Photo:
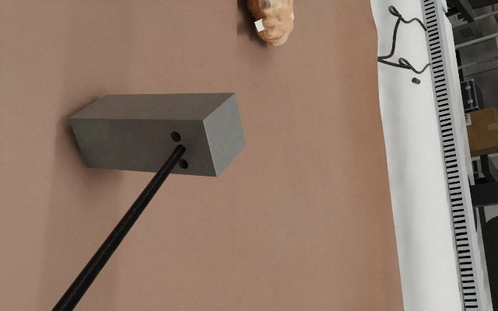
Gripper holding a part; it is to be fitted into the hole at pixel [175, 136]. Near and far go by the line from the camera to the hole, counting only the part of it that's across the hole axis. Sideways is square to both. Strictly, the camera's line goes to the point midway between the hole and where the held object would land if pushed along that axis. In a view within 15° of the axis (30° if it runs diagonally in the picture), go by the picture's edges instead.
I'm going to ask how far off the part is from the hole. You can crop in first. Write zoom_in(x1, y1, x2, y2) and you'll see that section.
zoom_in(130, 90, 230, 190)
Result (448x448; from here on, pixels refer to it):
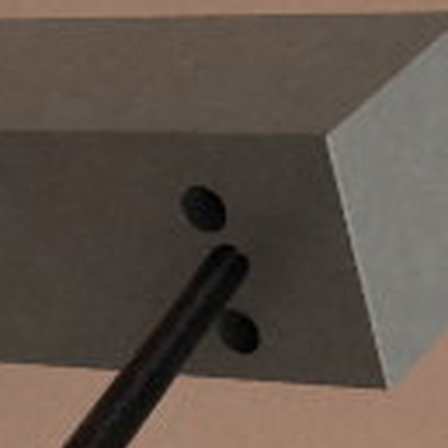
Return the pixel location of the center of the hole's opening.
x=204, y=209
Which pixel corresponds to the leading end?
x=228, y=264
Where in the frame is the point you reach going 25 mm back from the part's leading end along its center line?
x=169, y=345
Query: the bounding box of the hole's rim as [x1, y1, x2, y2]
[181, 185, 226, 233]
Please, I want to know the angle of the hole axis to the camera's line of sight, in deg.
43.8
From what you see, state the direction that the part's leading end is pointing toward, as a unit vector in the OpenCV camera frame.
[0.16, -0.40, 0.90]
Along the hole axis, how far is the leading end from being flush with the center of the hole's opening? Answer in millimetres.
4.9 mm
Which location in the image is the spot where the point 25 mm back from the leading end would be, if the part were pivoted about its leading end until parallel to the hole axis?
x=121, y=360
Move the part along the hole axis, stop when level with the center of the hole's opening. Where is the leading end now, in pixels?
x=247, y=247
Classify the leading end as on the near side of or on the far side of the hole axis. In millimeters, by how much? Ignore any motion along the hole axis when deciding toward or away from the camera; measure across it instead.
1.4 mm to the near side
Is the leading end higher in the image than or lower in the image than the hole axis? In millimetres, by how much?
7.5 mm lower
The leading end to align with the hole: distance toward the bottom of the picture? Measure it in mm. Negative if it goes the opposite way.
-7.5
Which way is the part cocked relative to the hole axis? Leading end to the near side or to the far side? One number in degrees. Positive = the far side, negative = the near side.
16.3
